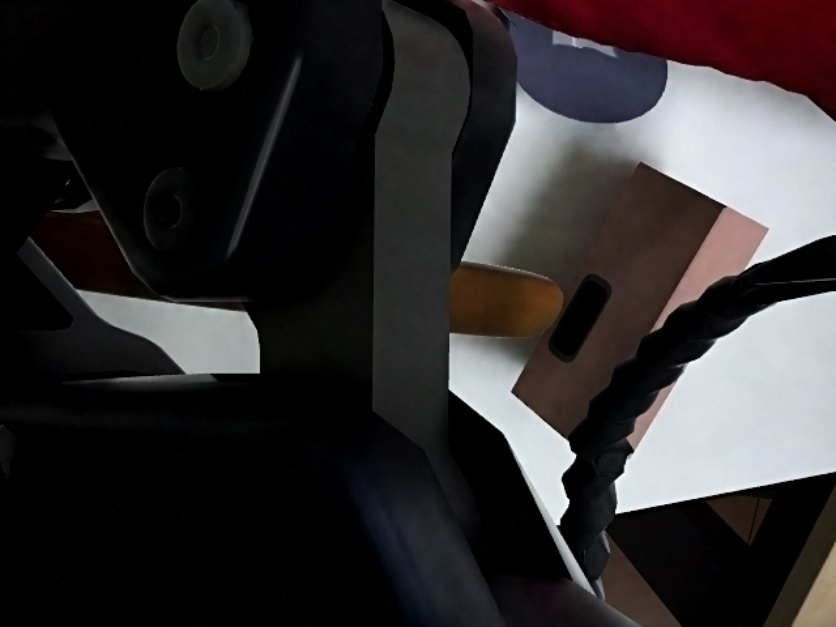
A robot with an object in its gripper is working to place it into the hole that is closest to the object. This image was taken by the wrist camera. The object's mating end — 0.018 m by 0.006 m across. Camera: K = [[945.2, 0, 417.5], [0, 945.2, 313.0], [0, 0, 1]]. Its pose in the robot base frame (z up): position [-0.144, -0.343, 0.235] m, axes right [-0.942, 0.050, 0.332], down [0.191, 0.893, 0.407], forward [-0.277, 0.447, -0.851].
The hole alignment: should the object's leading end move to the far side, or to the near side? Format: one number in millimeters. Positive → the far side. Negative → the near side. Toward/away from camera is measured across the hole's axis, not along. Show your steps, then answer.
Leading end at [553, 311], hole at [579, 318]
Gap along the axis ≈ 11.1 mm
Pushed straight in, it lands at [578, 318]
Its miss has a component of 0.8 px to the far side
Scale that way ≈ 3.03 px/mm
Offset = 0.8 / 3.03 = 0.3 mm
Final answer: -0.3

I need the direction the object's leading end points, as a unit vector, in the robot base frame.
[-0.85, 0.43, -0.31]

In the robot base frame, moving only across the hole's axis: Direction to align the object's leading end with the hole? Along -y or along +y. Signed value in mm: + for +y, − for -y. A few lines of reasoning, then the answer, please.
Move toward the bottom of the picture ≈ 0.0 mm, along [0.44, 0.86, 0.26]
Move to the far side ≈ -0.3 mm, along [0.37, 0.09, -0.92]
y: 0.0 × 0.86 + -0.3 × 0.09 = 0.0 mm
Final answer: 0.0

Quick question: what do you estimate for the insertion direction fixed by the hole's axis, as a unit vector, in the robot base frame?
[-0.82, 0.50, -0.28]

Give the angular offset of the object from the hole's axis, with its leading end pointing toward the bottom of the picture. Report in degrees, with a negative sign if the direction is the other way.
-5

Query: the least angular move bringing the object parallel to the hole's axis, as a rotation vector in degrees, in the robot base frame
[2, 1, -4]
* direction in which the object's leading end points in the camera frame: [0.71, 0.09, 0.69]
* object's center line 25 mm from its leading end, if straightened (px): [491, 292]
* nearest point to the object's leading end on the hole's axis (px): [554, 311]
